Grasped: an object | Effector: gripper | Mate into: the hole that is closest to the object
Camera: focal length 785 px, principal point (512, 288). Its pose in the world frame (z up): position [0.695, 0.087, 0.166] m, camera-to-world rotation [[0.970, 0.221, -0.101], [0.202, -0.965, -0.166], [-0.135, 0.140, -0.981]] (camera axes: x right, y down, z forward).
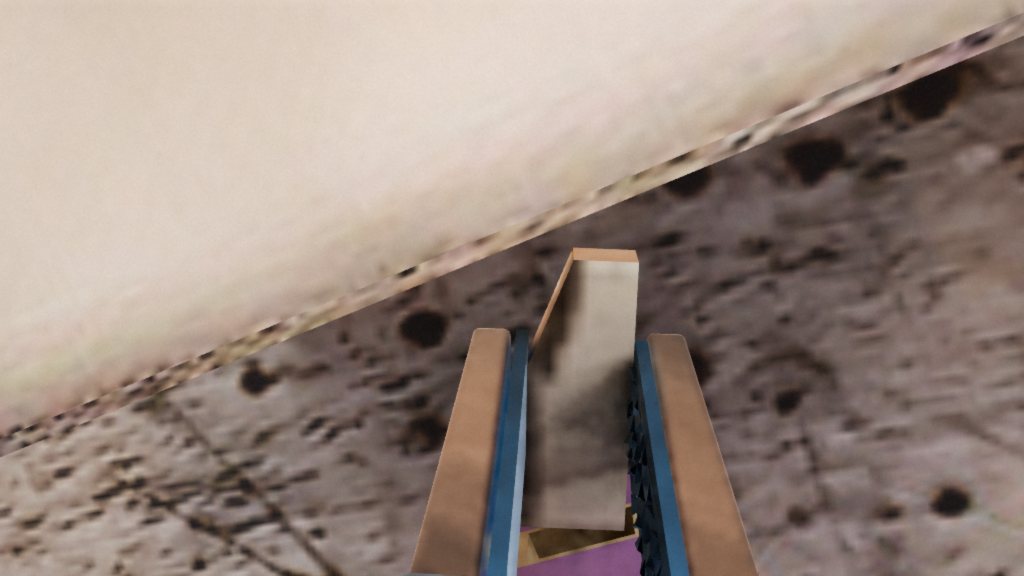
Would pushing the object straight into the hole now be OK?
No. Tilt the object's back end 19.9 deg to the left and 4.7 deg further from the camera, pivoting on its leading end. Then guide it straight in.

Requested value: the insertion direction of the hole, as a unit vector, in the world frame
[0.49, -0.83, -0.24]

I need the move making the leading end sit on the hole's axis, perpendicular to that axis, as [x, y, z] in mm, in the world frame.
[0.2, 0.1, 0.1]

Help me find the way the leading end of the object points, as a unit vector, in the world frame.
[0.16, -0.96, -0.23]

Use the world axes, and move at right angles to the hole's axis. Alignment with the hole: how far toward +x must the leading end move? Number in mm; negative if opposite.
+0.2

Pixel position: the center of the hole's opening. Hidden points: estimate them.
(579, 533)

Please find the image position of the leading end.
(571, 518)

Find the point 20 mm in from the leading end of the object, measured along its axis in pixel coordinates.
(575, 420)

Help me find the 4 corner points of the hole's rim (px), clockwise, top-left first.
(528, 533), (631, 506), (635, 533), (526, 561)

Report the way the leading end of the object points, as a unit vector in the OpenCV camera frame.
[0.00, 0.93, 0.37]

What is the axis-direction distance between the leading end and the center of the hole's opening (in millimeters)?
3.5

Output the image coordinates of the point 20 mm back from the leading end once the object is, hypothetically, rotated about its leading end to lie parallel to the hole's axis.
(533, 425)

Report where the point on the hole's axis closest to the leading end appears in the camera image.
(573, 518)

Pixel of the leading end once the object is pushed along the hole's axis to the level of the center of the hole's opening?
(578, 533)
